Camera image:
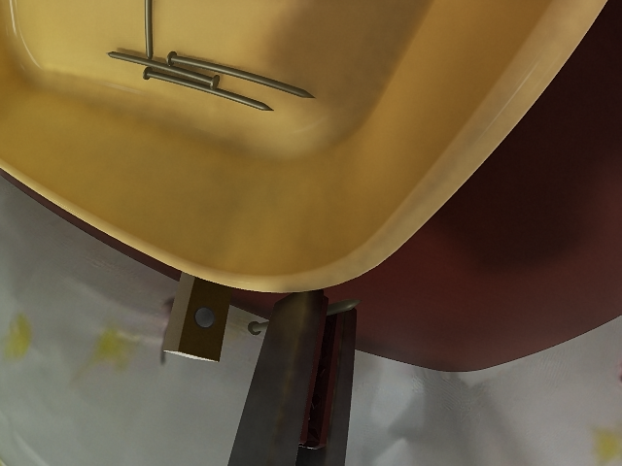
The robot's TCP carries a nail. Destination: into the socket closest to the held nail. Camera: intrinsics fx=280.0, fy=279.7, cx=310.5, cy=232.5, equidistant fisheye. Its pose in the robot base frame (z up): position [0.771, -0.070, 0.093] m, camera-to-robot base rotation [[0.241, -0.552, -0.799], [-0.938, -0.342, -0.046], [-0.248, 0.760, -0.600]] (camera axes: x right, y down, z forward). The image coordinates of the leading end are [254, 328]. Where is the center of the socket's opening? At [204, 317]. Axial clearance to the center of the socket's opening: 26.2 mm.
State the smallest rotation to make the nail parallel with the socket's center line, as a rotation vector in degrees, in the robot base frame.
[0, -1, -1]
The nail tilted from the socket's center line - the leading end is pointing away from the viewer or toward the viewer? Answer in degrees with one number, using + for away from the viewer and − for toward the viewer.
0
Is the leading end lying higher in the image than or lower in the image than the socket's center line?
lower
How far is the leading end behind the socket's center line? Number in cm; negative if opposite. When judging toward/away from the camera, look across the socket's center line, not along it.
1.11
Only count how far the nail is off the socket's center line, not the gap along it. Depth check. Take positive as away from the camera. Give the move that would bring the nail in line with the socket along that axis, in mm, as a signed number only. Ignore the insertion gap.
-11.1
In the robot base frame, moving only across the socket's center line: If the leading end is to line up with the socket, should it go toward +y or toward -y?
+y
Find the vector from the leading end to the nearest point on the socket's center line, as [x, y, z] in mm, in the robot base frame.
[6.2, 13.7, -0.6]
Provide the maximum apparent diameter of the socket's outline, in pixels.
20 px
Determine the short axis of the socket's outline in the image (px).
18 px
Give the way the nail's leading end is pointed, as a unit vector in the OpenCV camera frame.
[-0.60, 0.38, 0.71]
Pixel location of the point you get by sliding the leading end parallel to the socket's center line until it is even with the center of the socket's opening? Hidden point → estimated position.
[230, 332]
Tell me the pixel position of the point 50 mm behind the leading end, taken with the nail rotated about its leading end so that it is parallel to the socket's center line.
[336, 310]
